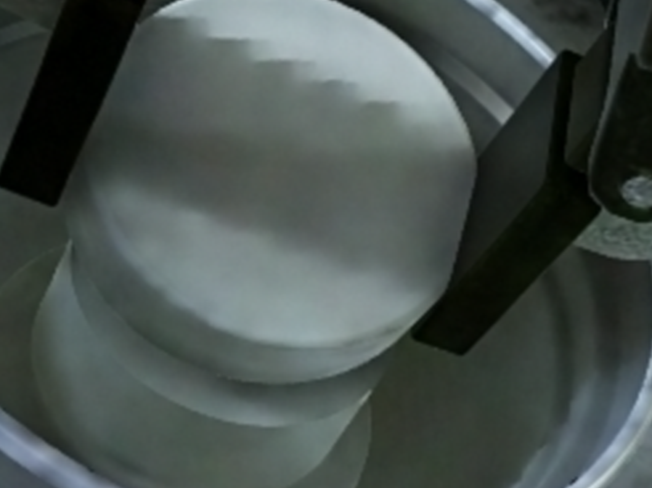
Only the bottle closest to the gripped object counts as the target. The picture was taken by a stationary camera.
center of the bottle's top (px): (243, 284)
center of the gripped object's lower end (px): (264, 201)
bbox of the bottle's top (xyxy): [71, 157, 399, 424]
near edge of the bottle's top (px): (177, 404)
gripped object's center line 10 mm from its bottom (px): (287, 168)
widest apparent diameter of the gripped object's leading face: 394 px
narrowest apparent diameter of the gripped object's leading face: 340 px
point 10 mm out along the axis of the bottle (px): (272, 234)
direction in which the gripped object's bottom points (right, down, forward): [-0.48, 0.38, 0.79]
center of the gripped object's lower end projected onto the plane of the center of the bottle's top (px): (245, 236)
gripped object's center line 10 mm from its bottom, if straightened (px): (293, 149)
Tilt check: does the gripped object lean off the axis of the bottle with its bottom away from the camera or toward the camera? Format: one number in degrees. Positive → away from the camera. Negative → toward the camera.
17
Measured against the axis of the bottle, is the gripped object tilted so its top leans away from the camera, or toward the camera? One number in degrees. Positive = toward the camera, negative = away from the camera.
17
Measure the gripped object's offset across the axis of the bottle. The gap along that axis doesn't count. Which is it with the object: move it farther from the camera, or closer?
Move it closer to the camera, 7 mm.
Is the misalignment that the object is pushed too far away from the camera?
Yes
